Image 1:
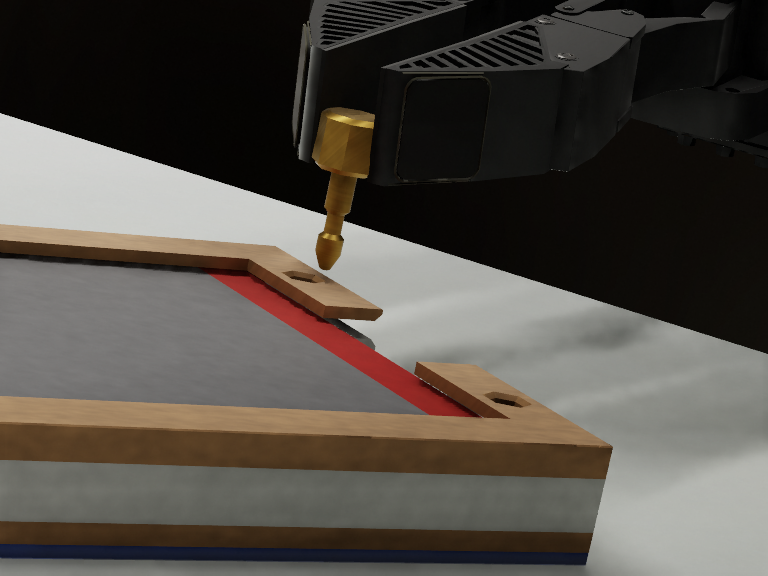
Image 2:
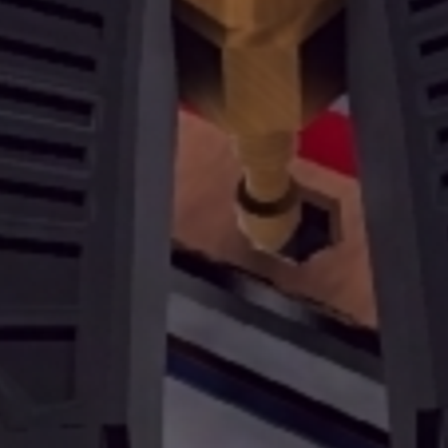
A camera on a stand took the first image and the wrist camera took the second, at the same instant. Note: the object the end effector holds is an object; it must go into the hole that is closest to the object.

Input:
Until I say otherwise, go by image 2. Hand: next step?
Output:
Shift the object 2.6 mm right and 4.1 mm away from the camera. Then slide it straight in.
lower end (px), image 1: (324, 269)
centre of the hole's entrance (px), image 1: (303, 276)
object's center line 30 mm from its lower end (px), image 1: (351, 142)
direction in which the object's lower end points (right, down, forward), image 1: [-0.21, 0.95, 0.22]
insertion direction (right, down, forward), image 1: [-0.20, 0.96, 0.21]
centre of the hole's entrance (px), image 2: (296, 222)
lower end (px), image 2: (270, 243)
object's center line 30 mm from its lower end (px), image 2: (259, 25)
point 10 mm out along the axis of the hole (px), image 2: (295, 157)
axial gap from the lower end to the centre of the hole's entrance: 2.2 mm
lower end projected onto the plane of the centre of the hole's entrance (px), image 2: (270, 257)
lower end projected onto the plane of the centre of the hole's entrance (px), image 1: (322, 278)
